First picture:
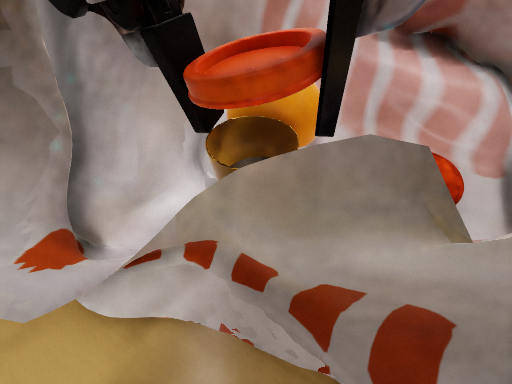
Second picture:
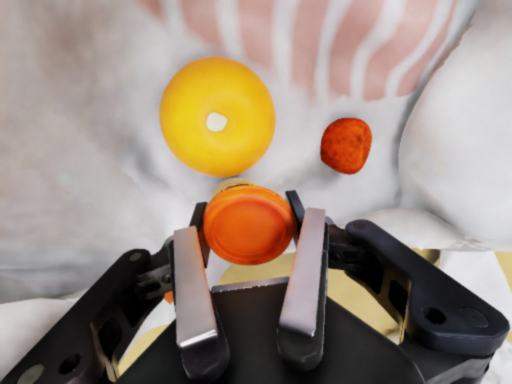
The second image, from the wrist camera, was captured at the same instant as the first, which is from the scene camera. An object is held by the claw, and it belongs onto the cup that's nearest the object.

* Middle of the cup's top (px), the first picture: (251, 137)
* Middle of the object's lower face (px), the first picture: (254, 75)
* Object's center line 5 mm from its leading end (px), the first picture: (251, 59)
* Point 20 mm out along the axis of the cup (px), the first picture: (249, 92)
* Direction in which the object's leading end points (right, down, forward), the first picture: [0.21, 0.60, 0.77]
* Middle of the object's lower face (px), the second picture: (248, 224)
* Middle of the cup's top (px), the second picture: (242, 213)
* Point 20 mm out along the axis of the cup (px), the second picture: (247, 228)
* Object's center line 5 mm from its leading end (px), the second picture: (248, 229)
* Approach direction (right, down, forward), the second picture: [-0.19, -0.35, 0.92]
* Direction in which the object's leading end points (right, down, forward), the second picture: [-0.03, -0.44, 0.90]
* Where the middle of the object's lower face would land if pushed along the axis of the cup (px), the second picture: (243, 207)
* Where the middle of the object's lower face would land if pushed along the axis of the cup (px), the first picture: (256, 133)
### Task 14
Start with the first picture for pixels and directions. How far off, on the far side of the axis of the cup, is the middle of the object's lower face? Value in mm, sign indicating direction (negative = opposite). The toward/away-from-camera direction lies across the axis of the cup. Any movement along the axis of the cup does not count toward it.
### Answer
4.1
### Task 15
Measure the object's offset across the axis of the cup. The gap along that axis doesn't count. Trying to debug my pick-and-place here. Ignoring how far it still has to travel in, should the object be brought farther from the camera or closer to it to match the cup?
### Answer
Closer
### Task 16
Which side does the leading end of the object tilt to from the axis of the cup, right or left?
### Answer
Right
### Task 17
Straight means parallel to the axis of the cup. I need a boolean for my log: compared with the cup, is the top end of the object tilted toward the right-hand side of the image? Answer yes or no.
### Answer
no
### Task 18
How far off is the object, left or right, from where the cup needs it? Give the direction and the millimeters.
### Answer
2.4 mm right
